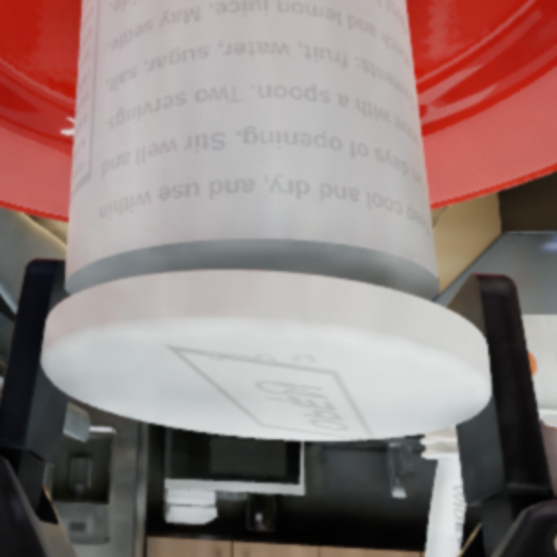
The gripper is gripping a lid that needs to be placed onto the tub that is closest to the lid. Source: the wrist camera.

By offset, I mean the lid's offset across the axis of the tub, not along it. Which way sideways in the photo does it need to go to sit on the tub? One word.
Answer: left

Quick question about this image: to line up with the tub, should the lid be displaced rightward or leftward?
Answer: It should be displaced leftward.

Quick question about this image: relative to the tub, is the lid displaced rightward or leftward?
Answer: It's displaced rightward.

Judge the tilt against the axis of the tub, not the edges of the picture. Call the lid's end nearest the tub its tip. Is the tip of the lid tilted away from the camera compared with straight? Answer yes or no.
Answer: yes

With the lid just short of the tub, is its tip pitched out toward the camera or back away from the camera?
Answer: Back away from the camera

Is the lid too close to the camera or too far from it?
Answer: Too close

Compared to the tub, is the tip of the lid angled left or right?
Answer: Right.
